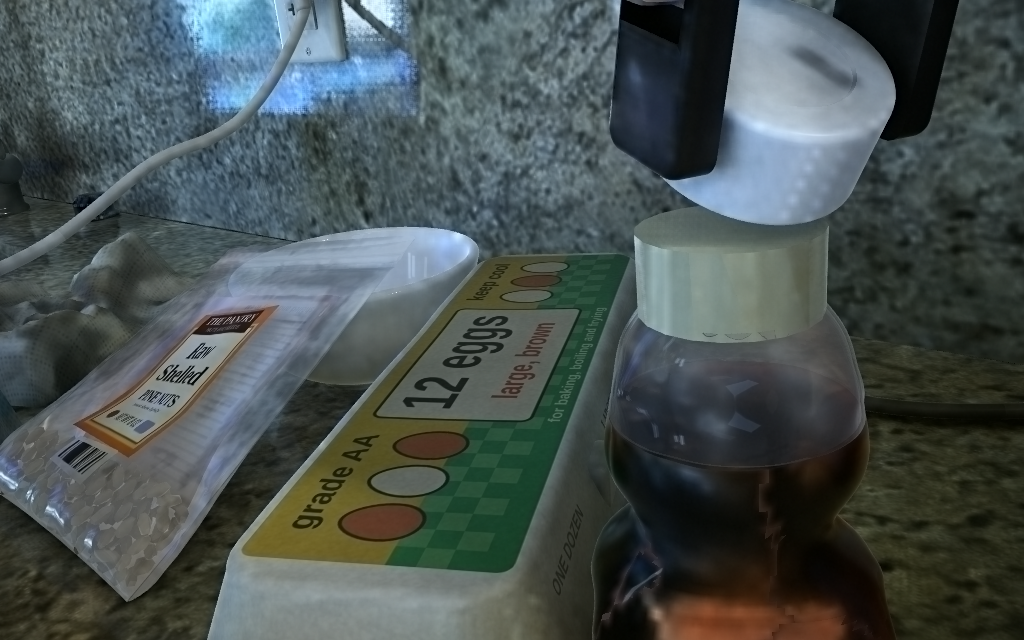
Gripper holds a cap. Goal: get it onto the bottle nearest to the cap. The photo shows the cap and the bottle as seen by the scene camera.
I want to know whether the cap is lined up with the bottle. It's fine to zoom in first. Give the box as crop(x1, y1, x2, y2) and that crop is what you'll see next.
crop(490, 10, 900, 420)
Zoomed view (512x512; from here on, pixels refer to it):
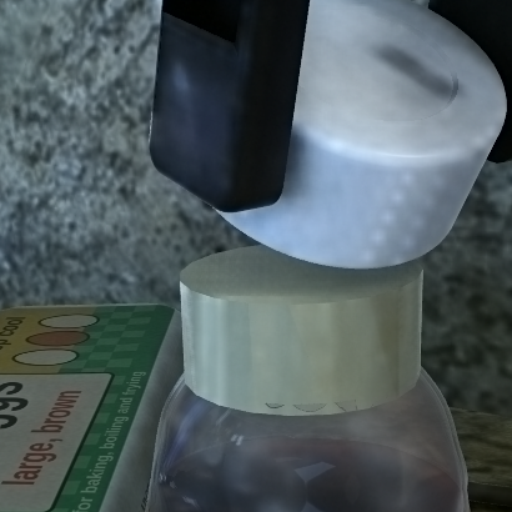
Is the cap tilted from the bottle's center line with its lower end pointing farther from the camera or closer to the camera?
farther
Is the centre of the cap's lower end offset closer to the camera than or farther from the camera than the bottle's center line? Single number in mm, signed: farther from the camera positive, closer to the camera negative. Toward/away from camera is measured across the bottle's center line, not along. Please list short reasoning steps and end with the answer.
Lower end at (319, 168), bottle at (297, 270)
Gap along the axis ≈ 14.6 mm
Pushed straight on, it lands at (319, 265)
Its miss has a component of 4.3 px farther from the camera
Scale that way ≈ 1.76 px/mm
Offset = 4.3 / 1.76 = 2.4 mm
Answer: 2.4
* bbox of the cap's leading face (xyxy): [182, 80, 456, 270]
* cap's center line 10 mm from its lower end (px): (343, 113)
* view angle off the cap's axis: 53°
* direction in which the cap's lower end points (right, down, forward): [-0.13, 0.61, 0.78]
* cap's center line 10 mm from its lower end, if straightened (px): (319, 98)
